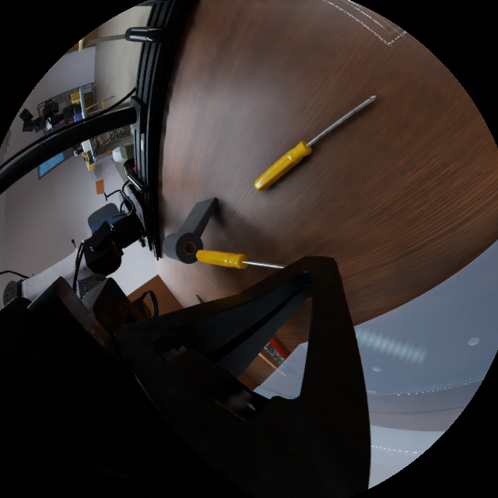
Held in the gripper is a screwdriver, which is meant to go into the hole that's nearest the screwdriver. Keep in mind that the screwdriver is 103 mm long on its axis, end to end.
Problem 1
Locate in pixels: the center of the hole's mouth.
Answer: x=190, y=248
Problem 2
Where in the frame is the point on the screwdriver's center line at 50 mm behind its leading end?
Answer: x=241, y=261
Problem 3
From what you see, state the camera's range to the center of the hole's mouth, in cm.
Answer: 17.4 cm
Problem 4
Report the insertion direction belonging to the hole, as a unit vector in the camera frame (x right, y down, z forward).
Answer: [-0.67, -0.06, 0.74]
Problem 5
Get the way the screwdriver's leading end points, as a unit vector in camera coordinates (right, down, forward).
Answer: [-0.69, -0.04, 0.73]
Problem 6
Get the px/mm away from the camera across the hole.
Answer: 1.0
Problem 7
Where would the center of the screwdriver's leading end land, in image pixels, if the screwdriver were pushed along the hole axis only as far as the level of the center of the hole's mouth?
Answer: x=187, y=252
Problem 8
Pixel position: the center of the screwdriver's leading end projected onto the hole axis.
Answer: x=203, y=250
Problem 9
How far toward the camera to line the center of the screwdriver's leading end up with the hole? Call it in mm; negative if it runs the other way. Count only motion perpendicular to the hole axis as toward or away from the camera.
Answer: -2.2
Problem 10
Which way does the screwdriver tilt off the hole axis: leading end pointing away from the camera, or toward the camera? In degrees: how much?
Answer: toward, 1 degree
